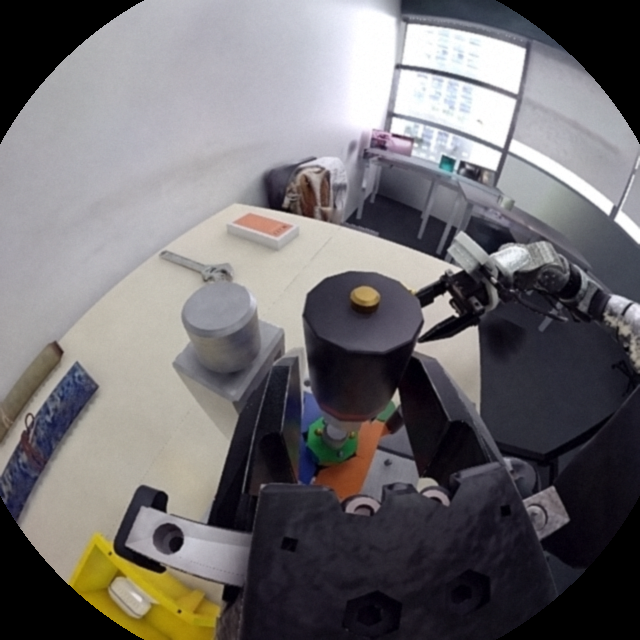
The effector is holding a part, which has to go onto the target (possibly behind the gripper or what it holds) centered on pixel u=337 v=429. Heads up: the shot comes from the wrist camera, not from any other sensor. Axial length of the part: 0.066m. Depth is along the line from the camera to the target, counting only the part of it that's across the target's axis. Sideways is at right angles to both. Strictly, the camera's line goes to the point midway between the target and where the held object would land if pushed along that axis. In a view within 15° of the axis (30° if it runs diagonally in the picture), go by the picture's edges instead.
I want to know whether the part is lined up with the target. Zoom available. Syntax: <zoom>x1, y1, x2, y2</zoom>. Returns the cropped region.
<zoom>290, 320, 420, 450</zoom>
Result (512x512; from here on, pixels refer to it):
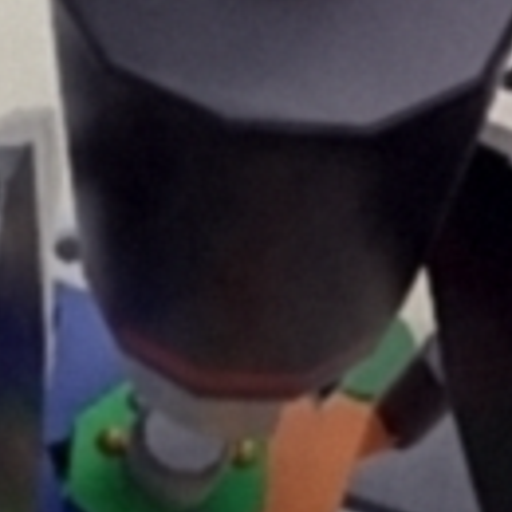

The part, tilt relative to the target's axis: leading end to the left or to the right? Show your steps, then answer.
Leading end at (237, 323)
50 mm back along its center line: (278, 50)
If it were straight, that would be at (353, 60)
The difference has a component of 72.7 px to the left
At about 12.49 px/mm, that's 72.7 / 12.49 = 5.8 mm
Its back end leans asin(5.8 / 50) = 7° that way, so its leading end points to the right
So: Right

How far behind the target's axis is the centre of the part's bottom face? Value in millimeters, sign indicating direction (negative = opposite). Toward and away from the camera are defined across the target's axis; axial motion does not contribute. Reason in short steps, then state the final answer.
Leading end at (237, 323), target at (185, 432)
Gap along the axis ≈ 23.4 mm
Pushed straight on, it lands at (205, 390)
Its miss has a component of 46.1 px away from the viewer
Scale that way ≈ 6.62 px/mm
Offset = 46.1 / 6.62 = 7.0 mm
So: 7.0

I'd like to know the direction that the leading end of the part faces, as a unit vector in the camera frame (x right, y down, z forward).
[0.03, 0.70, 0.72]

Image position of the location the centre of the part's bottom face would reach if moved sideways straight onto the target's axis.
(215, 371)
